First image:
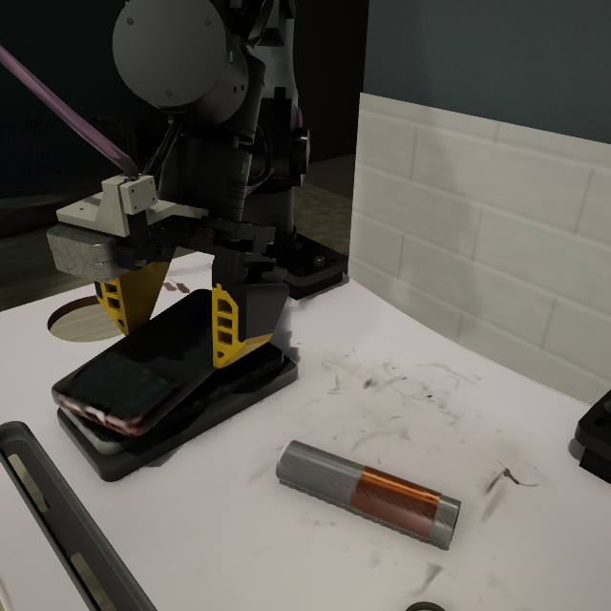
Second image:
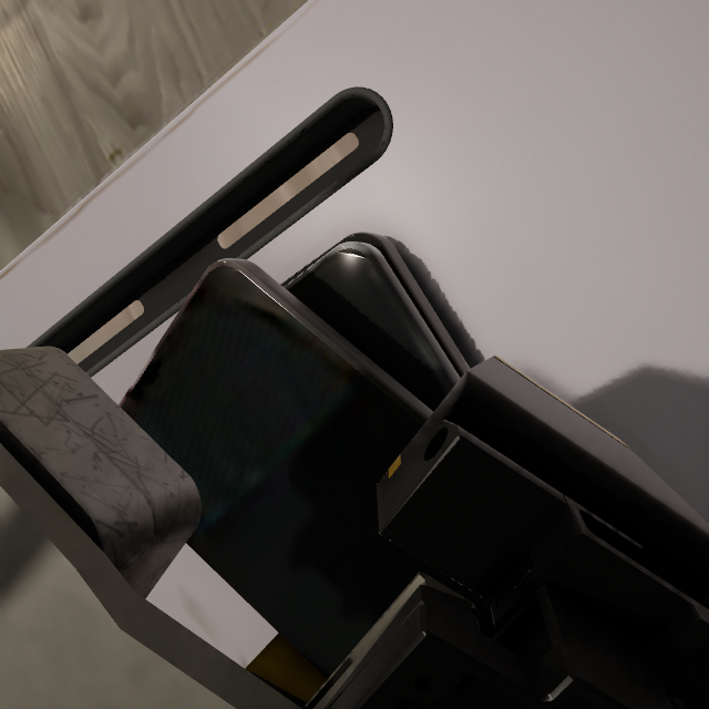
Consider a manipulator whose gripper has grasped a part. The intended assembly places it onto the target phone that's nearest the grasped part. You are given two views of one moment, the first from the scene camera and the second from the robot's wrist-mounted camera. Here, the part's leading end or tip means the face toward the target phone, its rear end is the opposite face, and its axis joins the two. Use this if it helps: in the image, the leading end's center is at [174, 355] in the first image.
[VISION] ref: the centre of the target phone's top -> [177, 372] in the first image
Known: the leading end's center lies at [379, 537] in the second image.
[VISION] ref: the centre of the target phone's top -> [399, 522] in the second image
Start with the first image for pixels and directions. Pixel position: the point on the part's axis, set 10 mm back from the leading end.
[173, 343]

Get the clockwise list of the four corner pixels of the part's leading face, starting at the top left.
[46, 402], [200, 296], [275, 318], [137, 441]

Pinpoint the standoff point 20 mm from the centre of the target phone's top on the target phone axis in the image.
[175, 349]

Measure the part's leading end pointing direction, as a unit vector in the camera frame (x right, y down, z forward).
[-0.02, 0.87, 0.49]

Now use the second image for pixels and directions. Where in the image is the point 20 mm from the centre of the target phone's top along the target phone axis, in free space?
[375, 545]

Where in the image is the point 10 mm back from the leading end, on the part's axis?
[367, 550]

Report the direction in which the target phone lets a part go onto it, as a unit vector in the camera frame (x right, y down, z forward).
[0.36, -0.10, 0.93]

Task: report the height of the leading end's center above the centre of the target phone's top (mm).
15

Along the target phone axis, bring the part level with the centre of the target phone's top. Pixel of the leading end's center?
[398, 520]

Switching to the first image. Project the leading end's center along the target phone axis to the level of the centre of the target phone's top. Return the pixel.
[176, 372]

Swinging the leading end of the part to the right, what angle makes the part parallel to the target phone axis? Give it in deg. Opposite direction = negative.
0

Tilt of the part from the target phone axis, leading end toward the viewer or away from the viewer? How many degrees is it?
1 degree toward

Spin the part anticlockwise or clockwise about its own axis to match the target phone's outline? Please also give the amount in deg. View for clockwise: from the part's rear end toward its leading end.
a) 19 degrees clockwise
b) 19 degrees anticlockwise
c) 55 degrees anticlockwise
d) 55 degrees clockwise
a

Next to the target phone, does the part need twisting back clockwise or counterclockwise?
clockwise

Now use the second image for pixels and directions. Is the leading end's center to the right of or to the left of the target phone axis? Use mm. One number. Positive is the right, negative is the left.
0
